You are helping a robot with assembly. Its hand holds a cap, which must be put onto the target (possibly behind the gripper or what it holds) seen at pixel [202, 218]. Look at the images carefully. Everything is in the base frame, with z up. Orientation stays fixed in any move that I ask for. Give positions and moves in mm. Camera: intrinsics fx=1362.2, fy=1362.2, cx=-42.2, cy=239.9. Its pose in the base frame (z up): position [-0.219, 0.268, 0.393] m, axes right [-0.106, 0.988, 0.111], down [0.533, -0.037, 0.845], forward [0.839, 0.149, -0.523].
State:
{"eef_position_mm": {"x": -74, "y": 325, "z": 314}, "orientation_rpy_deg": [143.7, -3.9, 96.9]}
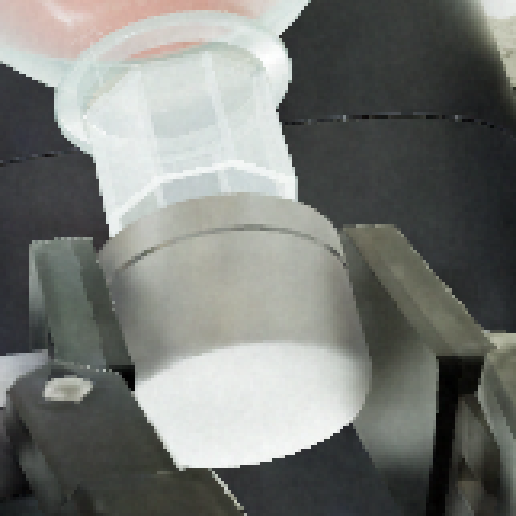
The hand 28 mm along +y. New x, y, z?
{"x": -74, "y": 353, "z": 314}
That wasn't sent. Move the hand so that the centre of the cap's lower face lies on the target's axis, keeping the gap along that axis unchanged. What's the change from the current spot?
{"x": 3, "y": 1, "z": 0}
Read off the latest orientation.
[143.7, -3.9, 96.9]
